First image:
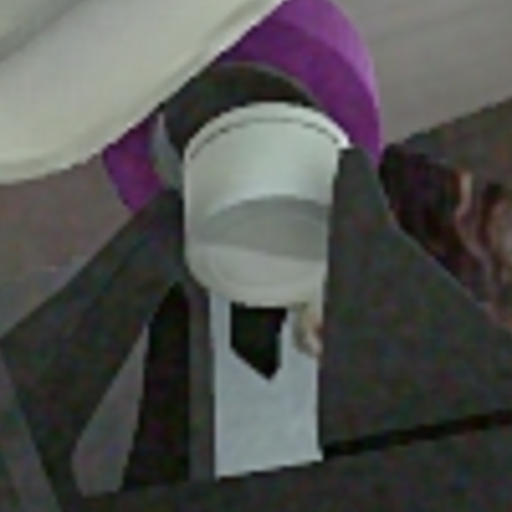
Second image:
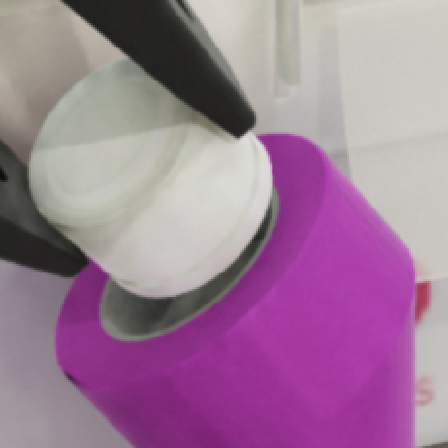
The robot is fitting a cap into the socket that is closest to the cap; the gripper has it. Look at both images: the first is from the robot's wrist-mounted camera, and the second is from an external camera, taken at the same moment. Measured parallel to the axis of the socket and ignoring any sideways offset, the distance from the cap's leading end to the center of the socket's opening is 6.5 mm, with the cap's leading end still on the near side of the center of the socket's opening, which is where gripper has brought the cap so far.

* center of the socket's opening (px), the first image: (240,145)
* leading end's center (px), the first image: (268,165)
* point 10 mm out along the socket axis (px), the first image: (237,176)
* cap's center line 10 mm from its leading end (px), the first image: (271,214)
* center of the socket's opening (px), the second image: (187,256)
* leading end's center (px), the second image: (185,209)
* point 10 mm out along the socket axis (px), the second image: (141,206)
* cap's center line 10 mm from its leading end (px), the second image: (142,171)
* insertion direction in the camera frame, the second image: [0.65, 0.68, 0.33]
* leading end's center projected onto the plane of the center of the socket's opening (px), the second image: (215,242)
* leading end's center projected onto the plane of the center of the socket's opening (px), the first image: (269,145)
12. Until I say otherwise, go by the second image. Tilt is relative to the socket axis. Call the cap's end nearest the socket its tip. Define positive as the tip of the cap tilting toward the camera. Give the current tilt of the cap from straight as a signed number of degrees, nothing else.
-16.6
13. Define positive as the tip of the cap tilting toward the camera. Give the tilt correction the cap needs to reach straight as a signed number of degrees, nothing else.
16.6
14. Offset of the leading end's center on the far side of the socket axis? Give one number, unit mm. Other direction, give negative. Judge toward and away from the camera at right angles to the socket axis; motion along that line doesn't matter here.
-2
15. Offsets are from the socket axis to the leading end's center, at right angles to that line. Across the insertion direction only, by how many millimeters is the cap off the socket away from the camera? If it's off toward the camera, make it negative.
-2 mm
